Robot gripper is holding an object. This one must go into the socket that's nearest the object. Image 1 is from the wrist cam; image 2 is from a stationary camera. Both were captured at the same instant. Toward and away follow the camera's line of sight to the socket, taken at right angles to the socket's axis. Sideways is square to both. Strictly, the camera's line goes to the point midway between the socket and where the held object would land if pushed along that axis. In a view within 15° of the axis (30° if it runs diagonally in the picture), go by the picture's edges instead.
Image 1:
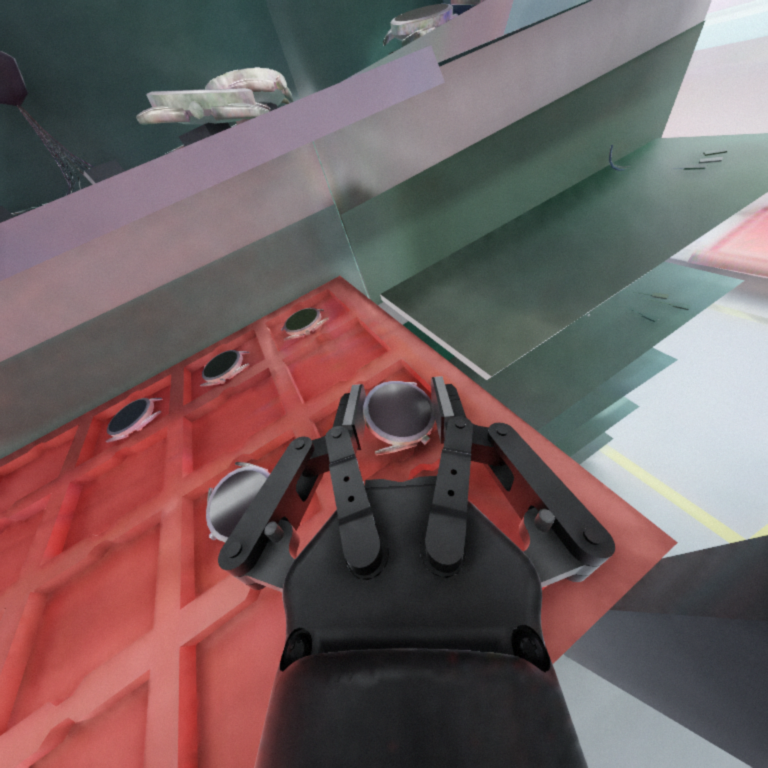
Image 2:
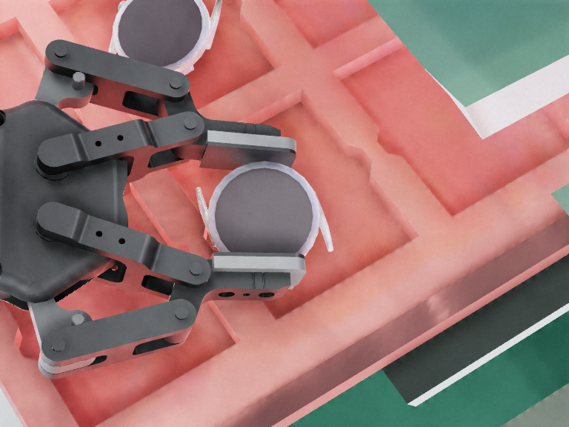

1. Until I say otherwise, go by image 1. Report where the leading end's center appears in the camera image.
[397, 416]
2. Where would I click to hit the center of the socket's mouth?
[377, 415]
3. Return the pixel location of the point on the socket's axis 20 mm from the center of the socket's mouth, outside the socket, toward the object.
[369, 400]
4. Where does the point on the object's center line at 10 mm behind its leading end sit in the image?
[399, 408]
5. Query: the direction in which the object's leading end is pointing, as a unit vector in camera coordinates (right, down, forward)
[-0.10, 0.62, 0.78]
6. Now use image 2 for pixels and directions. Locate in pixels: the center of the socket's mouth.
[289, 198]
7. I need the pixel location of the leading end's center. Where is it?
[264, 220]
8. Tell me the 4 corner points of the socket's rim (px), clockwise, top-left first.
[153, 165], [309, 83], [428, 231], [267, 326]
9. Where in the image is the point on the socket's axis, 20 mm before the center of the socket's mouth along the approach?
[289, 173]
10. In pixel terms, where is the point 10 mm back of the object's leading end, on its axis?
[263, 216]
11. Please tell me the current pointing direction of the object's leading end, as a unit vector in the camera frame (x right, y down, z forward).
[0.00, 0.17, 0.99]
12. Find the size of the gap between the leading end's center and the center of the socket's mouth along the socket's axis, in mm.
12
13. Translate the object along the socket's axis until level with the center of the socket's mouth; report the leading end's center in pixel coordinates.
[264, 234]
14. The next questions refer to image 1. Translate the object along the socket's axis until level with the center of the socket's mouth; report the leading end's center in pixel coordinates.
[401, 425]
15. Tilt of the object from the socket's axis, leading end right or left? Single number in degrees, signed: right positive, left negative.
-18.7
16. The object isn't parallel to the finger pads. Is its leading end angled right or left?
Left
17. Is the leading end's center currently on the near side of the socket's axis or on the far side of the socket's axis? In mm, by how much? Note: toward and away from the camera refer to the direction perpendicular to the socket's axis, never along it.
17 mm to the near side
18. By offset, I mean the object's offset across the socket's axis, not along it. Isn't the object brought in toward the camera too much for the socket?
Yes
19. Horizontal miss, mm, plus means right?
12 mm
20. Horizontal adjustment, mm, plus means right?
-12 mm
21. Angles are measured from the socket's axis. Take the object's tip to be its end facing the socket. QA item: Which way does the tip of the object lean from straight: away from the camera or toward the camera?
The tip leans 8.8° away from the camera.
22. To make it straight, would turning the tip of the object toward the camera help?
Yes
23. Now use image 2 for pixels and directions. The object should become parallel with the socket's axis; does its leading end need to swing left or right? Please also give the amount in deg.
0.5° left
